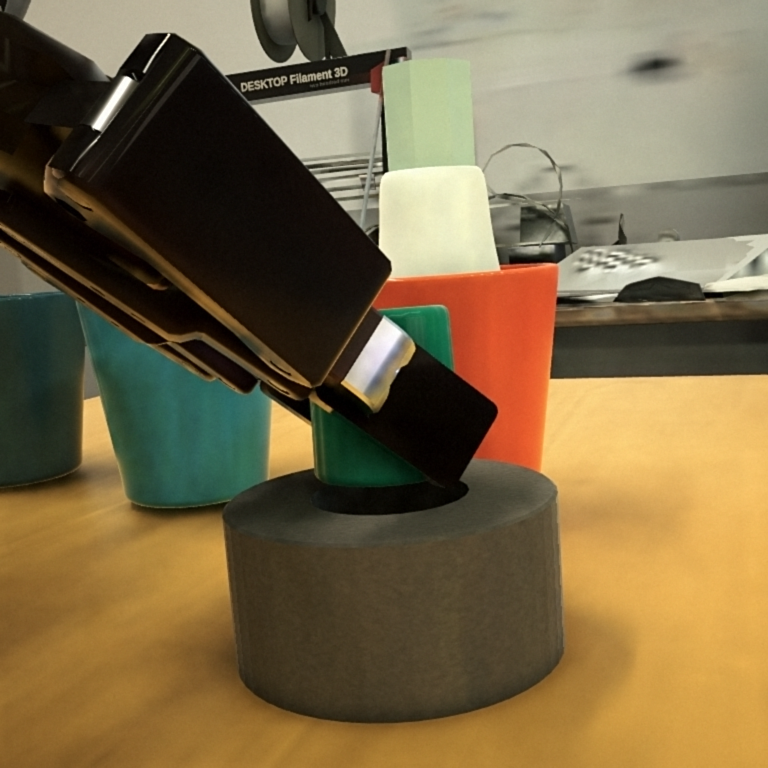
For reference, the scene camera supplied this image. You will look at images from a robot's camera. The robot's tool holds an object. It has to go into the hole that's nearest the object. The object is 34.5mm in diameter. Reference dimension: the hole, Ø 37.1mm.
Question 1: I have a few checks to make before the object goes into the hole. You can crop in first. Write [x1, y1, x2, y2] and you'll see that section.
[220, 390, 490, 660]
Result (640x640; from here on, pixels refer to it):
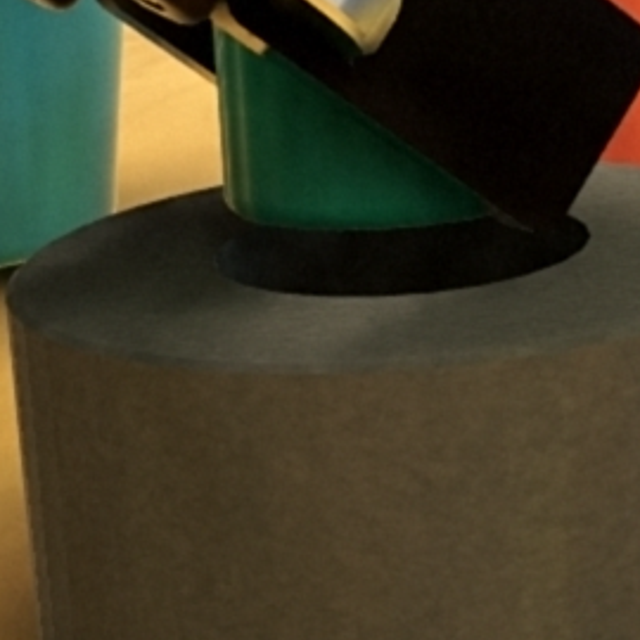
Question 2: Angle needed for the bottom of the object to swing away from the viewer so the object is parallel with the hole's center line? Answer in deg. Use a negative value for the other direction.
3
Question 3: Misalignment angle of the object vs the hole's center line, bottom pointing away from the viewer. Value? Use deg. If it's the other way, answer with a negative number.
-3
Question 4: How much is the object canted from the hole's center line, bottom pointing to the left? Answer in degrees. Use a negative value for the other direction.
0
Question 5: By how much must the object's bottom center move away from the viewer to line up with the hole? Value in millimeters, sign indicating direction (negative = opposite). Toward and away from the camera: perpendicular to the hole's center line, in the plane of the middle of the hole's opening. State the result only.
0
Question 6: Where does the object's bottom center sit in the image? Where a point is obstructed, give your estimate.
x=401, y=198
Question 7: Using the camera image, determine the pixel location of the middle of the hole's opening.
x=401, y=244
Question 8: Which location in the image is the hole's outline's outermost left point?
x=212, y=257
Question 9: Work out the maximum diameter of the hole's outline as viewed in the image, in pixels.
380
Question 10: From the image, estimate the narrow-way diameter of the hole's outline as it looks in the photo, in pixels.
96
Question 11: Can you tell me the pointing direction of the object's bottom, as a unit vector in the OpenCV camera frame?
[0.08, 0.99, 0.08]
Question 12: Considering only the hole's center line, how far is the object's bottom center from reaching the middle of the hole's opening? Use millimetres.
5 mm
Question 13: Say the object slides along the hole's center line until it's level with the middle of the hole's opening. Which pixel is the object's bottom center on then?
x=404, y=243
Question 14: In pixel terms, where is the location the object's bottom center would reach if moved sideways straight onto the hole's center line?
x=398, y=199
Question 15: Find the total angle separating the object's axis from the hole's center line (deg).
3
